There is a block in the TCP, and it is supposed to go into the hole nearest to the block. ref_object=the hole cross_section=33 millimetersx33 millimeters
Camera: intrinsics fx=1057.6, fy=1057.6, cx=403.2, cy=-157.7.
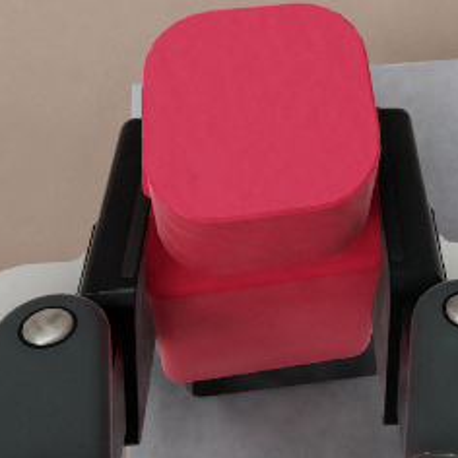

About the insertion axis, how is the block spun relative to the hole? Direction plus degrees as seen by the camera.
CCW 1.8°

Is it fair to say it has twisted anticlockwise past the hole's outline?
Yes

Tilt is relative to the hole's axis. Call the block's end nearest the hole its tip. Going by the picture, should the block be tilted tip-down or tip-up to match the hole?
tip-up

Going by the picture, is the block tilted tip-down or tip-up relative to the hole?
tip-down

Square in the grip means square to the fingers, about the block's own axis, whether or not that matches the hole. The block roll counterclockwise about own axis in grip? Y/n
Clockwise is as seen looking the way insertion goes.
Yes

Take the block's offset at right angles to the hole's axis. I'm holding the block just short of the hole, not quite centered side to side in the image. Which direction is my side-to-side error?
Leftward.
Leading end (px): [261, 264]
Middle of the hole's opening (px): [286, 270]
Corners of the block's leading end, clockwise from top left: [157, 181], [345, 159], [373, 354], [163, 387]
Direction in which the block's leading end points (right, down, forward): [-0.10, 0.64, 0.76]

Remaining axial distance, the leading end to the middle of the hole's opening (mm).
Unclear from nearly end-on: roughly 0 to 12 mm. A side view would settle it.
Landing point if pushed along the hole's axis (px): [261, 269]
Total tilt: 5.8°
